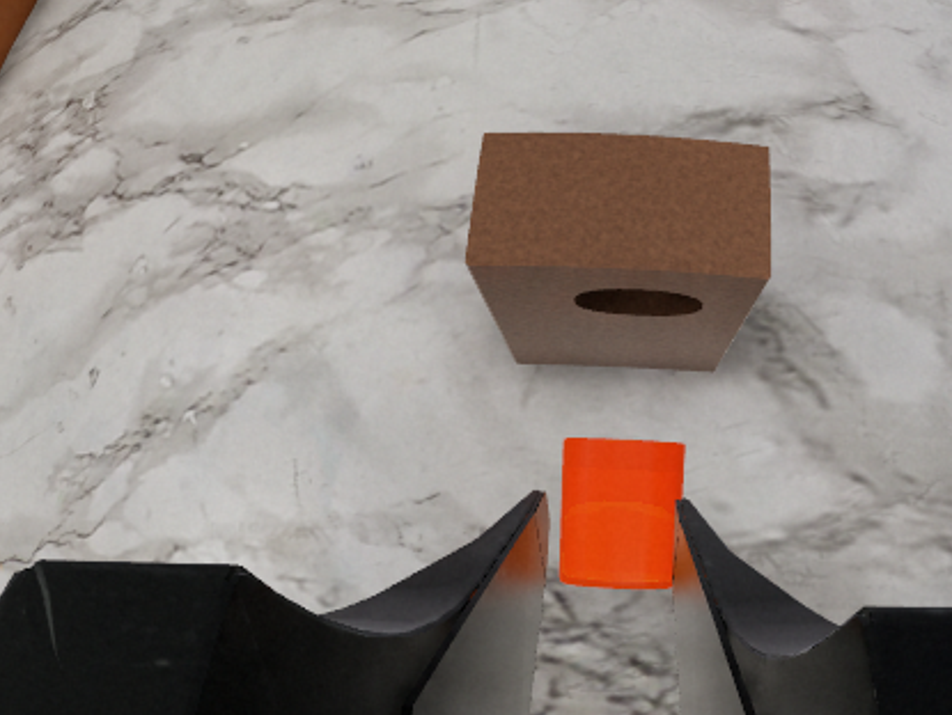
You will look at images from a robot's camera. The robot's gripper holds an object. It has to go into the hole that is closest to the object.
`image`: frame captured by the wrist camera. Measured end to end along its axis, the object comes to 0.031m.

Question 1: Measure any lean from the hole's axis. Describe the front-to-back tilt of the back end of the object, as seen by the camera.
Leaning away from the camera
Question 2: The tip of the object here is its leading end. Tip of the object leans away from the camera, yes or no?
No
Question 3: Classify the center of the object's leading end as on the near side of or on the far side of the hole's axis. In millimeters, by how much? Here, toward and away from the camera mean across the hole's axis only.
Far side, 4.5 mm
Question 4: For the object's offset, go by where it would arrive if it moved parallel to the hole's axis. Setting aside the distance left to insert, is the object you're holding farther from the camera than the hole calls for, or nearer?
Farther
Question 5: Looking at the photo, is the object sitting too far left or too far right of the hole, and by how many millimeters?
Too far left, 1.6 mm
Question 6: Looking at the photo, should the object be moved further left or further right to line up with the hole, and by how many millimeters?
Further right, 1.6 mm
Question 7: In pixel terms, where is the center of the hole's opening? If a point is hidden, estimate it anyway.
(638, 303)
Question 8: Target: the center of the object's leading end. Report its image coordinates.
(624, 440)
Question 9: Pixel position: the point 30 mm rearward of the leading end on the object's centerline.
(618, 579)
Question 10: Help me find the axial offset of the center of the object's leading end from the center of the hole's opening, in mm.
29.8 mm
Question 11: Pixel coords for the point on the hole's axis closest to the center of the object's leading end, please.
(632, 437)
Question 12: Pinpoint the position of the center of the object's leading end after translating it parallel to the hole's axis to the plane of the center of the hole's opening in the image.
(630, 309)
